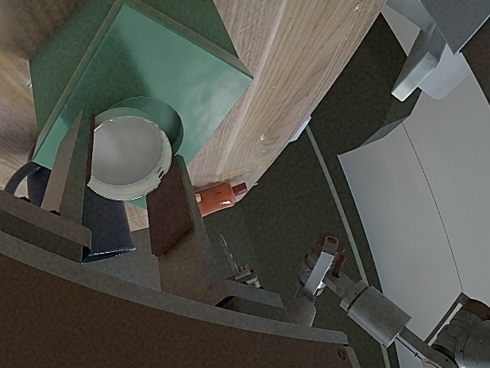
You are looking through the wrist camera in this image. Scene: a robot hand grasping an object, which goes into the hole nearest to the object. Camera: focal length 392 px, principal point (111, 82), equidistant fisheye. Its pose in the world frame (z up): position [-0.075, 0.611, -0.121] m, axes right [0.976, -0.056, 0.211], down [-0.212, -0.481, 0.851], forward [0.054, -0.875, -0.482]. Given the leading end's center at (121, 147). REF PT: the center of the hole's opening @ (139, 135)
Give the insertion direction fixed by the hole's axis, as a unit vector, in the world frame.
[0.13, -0.59, -0.79]

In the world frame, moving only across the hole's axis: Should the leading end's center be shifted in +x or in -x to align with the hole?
+x

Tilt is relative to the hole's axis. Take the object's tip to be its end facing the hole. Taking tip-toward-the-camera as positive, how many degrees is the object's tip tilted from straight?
-10 degrees

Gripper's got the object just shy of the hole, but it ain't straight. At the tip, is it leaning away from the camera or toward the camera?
Away

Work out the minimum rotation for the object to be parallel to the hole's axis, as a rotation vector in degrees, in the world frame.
[9, -6, 6]

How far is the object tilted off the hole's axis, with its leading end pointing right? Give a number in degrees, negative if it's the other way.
-7

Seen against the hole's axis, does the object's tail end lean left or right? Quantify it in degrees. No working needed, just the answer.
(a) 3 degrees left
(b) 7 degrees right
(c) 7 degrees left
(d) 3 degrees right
b

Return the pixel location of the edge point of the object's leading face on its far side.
(126, 184)

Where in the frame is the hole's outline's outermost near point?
(137, 96)

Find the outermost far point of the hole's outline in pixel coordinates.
(142, 170)

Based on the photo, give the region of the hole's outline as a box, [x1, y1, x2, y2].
[95, 96, 183, 171]

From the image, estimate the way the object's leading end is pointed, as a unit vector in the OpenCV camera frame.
[-0.11, -0.24, 0.96]

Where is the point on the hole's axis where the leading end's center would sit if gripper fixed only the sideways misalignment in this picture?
(141, 146)

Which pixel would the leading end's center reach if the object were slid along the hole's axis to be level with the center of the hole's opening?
(121, 136)
